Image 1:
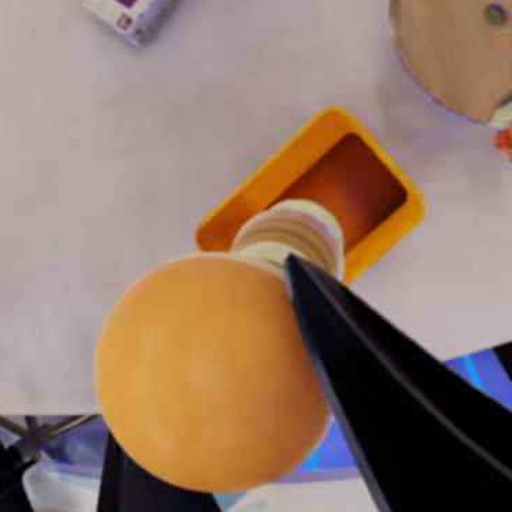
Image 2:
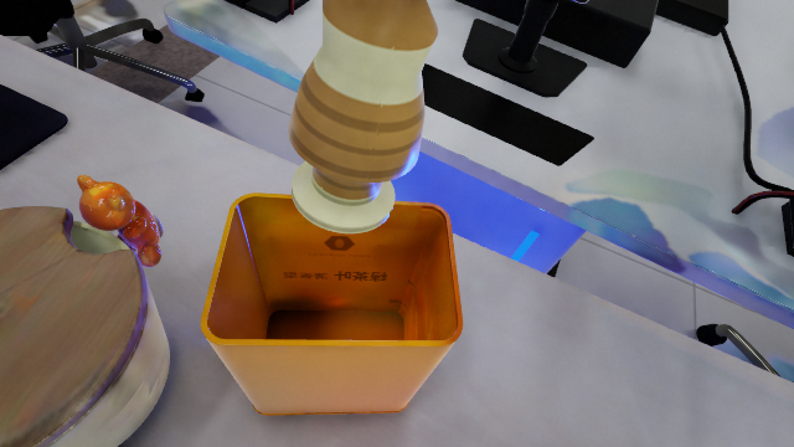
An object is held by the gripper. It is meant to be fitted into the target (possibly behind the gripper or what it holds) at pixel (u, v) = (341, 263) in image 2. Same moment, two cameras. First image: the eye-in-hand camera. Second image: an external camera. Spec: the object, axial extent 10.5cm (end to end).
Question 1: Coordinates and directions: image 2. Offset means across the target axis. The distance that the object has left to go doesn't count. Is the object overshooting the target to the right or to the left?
left
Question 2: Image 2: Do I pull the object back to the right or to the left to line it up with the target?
right
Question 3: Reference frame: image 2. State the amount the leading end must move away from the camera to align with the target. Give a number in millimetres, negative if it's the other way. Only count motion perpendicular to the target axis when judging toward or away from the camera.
-4.0
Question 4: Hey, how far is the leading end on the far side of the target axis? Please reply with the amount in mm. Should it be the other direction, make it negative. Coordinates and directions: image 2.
4.0
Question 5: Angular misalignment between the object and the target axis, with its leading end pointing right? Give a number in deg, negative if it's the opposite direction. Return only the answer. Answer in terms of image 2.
-6.2
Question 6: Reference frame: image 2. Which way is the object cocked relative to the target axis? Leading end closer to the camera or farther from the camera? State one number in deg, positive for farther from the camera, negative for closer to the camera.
-6.5
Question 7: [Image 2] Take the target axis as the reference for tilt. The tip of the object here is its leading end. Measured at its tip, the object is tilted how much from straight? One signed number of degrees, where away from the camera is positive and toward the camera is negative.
-6.5°
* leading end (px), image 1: (298, 242)
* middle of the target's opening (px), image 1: (305, 224)
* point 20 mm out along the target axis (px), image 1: (297, 230)
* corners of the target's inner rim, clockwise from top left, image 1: (191, 236), (335, 103), (429, 208), (276, 336)
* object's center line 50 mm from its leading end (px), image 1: (261, 303)
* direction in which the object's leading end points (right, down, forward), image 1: [0.24, -0.11, 0.97]
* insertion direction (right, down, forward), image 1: [0.23, 0.04, 0.97]
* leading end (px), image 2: (343, 194)
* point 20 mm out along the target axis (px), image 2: (343, 232)
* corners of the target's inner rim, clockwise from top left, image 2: (236, 195), (444, 206), (462, 341), (202, 339)
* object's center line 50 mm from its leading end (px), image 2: (379, 25)
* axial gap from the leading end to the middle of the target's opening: 34.6 mm
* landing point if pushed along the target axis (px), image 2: (340, 253)
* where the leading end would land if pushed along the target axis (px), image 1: (313, 230)
